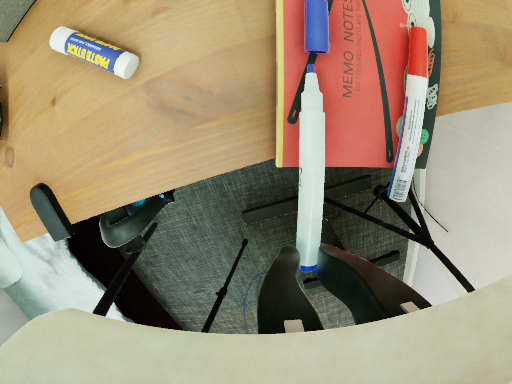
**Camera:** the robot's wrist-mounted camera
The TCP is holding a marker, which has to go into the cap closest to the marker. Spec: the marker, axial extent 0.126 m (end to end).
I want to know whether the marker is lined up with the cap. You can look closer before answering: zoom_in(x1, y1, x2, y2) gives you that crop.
zoom_in(270, 10, 370, 110)
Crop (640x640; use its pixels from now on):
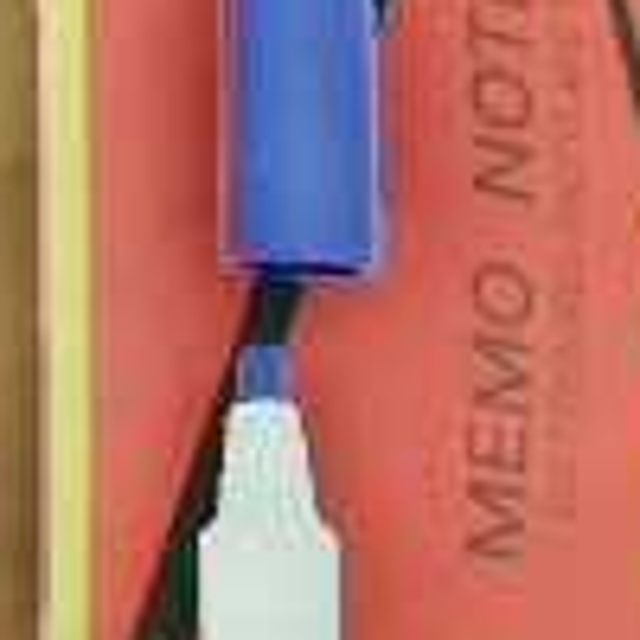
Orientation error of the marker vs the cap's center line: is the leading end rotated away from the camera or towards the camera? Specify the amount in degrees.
14 degrees away
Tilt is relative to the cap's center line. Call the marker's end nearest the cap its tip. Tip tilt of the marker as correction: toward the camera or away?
As correction, the tip should be tilted 14° toward the camera.
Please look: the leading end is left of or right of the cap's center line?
Left
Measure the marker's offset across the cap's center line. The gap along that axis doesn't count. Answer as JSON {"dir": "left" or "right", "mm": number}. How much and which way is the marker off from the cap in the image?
{"dir": "left", "mm": 3.6}
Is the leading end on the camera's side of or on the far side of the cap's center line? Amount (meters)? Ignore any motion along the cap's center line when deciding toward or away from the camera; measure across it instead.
Unclear from this view: probably between 0.0220 m to the camera's side and 0.0030 m to the camera's side. I'd look again from closer, or from another side.
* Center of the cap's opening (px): [300, 268]
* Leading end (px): [261, 350]
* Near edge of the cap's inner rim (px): [300, 259]
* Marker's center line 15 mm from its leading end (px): [266, 505]
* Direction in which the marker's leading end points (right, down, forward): [-0.01, -0.98, -0.20]
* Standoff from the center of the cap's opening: 0.0092 m
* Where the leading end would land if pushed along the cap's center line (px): [261, 253]
